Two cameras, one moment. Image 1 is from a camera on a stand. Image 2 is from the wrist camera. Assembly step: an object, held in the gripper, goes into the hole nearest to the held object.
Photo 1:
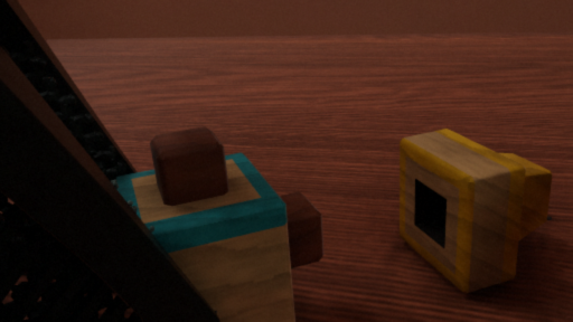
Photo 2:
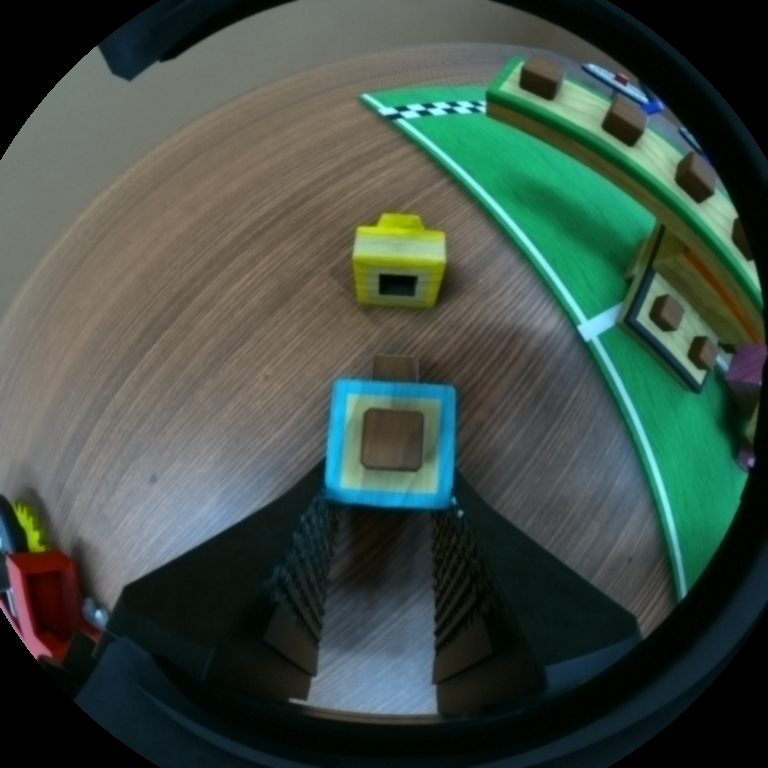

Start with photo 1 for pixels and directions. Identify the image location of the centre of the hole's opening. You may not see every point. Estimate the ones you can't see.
(429, 212)
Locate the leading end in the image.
(314, 224)
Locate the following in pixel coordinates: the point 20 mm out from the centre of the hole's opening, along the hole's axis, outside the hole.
(359, 230)
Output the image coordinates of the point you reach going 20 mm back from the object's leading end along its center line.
(232, 244)
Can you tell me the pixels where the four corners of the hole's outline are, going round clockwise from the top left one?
(414, 177), (446, 199), (444, 249), (414, 224)
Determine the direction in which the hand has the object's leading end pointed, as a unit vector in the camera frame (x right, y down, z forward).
[0.94, -0.19, 0.28]
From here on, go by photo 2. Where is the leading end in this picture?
(395, 361)
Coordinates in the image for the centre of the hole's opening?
(397, 285)
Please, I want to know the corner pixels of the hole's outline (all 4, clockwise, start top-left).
(378, 273), (418, 276), (414, 297), (378, 294)
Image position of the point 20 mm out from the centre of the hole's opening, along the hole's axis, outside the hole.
(395, 333)
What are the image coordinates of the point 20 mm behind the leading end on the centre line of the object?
(391, 424)
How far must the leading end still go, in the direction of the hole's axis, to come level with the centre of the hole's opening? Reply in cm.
3.19 cm
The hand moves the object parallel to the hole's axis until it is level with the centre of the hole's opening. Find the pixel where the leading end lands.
(399, 278)
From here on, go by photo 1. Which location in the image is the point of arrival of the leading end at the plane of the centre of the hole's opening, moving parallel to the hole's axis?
(430, 195)
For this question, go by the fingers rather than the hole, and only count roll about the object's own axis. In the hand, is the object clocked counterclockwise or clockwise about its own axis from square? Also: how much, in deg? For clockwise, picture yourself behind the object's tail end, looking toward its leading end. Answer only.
1° clockwise
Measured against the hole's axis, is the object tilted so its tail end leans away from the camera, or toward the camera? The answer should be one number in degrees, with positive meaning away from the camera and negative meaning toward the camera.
0
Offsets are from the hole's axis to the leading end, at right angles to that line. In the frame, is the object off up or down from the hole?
up
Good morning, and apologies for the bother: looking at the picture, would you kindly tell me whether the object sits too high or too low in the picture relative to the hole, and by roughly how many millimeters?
Too high, by 4.1 mm
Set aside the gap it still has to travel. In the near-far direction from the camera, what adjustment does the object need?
Move it farther from the camera.
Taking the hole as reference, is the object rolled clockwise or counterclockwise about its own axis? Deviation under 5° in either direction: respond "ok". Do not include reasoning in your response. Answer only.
ok
